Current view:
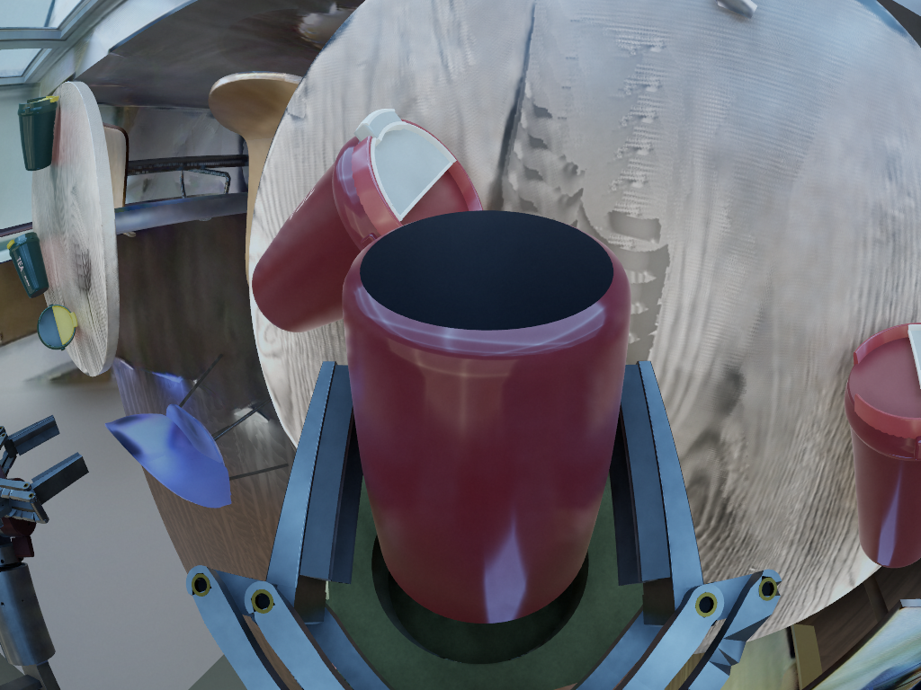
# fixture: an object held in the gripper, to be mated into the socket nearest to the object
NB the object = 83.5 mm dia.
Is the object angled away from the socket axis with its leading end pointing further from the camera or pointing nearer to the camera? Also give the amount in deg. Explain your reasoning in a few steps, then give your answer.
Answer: Leading end at (484, 522)
50 mm back along its center line: (485, 446)
If it were straight, that would be at (484, 465)
The difference has a component of 19.5 px further from the camera
At about 2.94 px/mm, that's 19.5 / 2.94 = 6.6 mm
Its back end leans asin(6.6 / 50) = 8° that way, so its leading end points nearer to the camera
=> nearer, 8 degrees

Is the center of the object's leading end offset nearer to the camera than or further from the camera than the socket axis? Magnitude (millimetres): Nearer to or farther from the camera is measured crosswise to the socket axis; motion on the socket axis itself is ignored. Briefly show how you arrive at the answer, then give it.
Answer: Leading end at (484, 522), socket at (480, 557)
Gap along the axis ≈ 8.9 mm
Pushed straight in, it lands at (484, 529)
Its miss has a component of 28.4 px further from the camera
Scale that way ≈ 2.28 px/mm
Offset = 28.4 / 2.28 = 12.5 mm
=> further, 12.5 mm

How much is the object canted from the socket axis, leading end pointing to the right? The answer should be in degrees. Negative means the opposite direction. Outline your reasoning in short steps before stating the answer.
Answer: Leading end at (484, 522)
50 mm back along its center line: (485, 446)
If it were straight, that would be at (484, 465)
The difference has a component of 2.0 px to the right
At about 3.38 px/mm, that's 2.0 / 3.38 = 0.6 mm
Its back end leans asin(0.6 / 50) = 1° that way, so its leading end points to the left
=> -1

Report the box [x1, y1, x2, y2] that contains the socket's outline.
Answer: [371, 463, 588, 663]

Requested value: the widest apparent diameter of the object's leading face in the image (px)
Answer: 211 px

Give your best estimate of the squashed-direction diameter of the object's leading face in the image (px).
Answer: 182 px

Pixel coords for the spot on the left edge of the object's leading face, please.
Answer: (379, 520)

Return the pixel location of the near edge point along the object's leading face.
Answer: (486, 623)

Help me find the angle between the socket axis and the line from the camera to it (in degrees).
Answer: 15 degrees

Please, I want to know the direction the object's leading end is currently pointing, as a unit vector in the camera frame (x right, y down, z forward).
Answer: [0.04, 0.78, 0.63]

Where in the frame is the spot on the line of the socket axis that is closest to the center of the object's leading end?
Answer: (479, 551)
